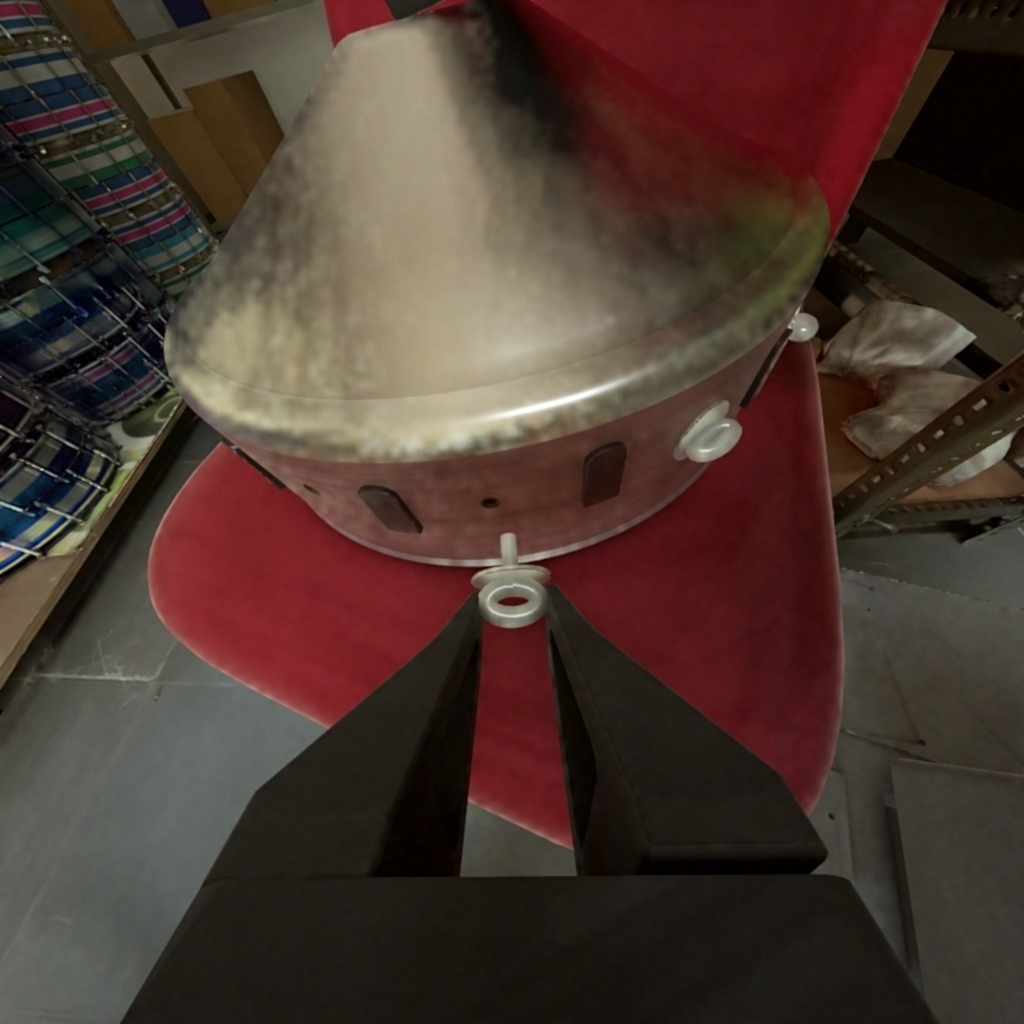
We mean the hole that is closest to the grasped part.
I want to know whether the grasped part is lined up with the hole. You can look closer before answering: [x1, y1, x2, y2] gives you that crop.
[420, 480, 610, 670]
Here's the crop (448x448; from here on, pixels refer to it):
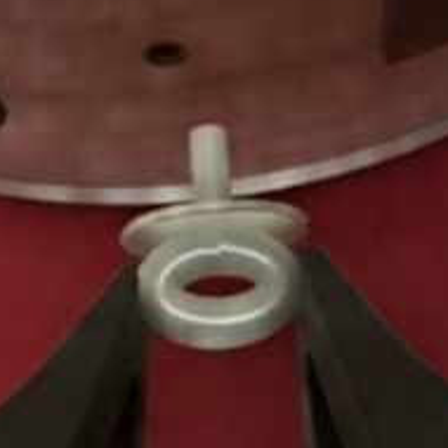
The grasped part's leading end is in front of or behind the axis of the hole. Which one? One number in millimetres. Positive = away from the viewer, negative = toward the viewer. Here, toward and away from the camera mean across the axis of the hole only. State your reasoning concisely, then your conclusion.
Leading end at [207, 132], hole at [165, 55]
Gap along the axis ≈ 14.5 mm
Pushed straight in, it lands at [202, 54]
Its miss has a component of 0.4 px away from the viewer
Scale that way ≈ 3.36 px/mm
Offset = 0.4 / 3.36 = 0.1 mm
=> 0.1
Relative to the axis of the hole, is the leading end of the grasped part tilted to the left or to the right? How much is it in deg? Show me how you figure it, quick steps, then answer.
Leading end at [207, 132]
30 mm back along its center line: [223, 335]
If it were straight, that would be at [221, 331]
The difference has a component of 2.6 px to the right
At about 7.4 px/mm, that's 2.6 / 7.4 = 0.4 mm
Its rear end leans asin(0.4 / 30) = 1° that way, so its leading end points to the left
=> 1 degree left
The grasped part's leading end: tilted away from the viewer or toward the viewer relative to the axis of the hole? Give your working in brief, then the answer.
If it were straight, the grasped part would be seen about 62° from end-on
It's seen about 67° from end-on
Its rear end leans 67 - 62 = 5° away from the viewer, so its leading end points toward the viewer
=> toward
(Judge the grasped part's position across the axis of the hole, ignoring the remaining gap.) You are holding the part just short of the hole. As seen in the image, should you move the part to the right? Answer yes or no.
No
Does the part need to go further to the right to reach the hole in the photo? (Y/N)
N
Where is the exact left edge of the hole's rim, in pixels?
[146, 56]
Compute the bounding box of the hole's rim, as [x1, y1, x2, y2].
[146, 45, 184, 66]
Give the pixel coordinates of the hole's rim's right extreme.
[184, 54]
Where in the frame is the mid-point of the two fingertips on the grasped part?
[221, 285]
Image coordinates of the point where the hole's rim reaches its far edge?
[166, 66]
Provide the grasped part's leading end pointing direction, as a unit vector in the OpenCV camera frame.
[-0.08, -0.89, 0.45]
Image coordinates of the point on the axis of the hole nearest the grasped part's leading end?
[168, 134]
